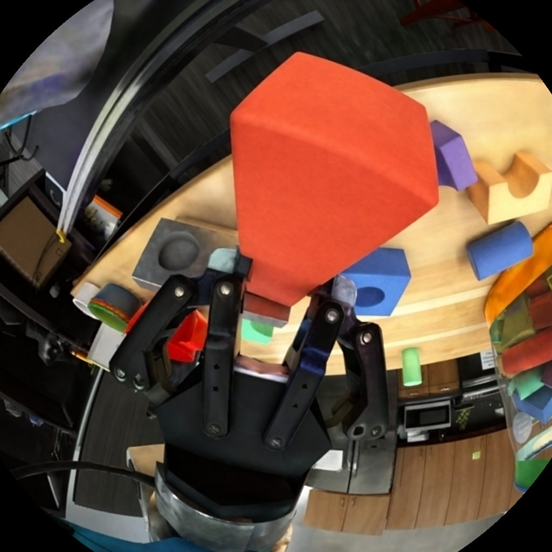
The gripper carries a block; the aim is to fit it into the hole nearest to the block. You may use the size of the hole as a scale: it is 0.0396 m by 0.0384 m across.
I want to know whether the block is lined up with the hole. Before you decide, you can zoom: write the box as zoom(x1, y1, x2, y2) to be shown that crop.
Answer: zoom(130, 60, 430, 360)
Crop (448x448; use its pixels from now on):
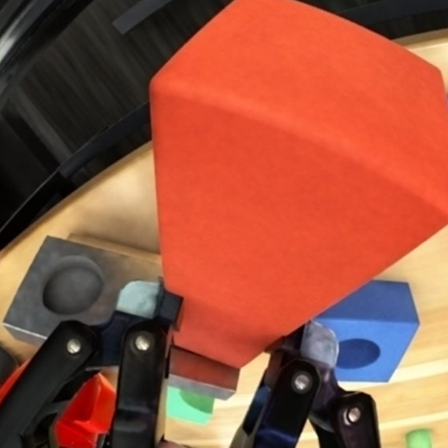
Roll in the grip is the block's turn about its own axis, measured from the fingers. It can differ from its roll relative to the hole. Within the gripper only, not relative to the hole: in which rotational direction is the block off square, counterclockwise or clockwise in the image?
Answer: Clockwise
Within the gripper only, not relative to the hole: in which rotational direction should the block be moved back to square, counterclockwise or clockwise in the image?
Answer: Counterclockwise
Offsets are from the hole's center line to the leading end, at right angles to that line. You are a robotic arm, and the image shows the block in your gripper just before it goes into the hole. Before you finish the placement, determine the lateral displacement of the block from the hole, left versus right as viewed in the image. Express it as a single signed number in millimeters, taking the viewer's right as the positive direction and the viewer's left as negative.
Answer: +20.7 mm
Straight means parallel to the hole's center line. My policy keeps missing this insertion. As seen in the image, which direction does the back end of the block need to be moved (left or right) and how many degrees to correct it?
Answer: Right, 2 degrees
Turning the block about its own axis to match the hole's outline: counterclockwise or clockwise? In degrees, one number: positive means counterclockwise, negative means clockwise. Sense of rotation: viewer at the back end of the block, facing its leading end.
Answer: 6
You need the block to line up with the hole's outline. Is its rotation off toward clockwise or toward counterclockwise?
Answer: It's off toward clockwise.
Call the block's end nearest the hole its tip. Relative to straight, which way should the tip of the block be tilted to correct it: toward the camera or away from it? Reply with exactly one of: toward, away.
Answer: toward
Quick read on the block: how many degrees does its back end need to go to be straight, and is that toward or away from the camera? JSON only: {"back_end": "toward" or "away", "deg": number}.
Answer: {"back_end": "away", "deg": 12}
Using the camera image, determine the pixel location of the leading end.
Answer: [219, 323]
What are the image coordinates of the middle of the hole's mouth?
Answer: [181, 314]
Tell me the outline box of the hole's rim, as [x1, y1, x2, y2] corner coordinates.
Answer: [136, 275, 223, 357]
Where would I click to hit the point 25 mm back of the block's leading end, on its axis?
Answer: [225, 310]
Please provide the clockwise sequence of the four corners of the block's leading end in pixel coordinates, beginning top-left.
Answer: [199, 279], [263, 303], [241, 370], [173, 344]
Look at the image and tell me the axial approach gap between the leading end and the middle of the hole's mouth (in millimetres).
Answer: 5.2
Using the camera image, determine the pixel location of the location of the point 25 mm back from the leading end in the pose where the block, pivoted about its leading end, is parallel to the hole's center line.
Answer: [231, 302]
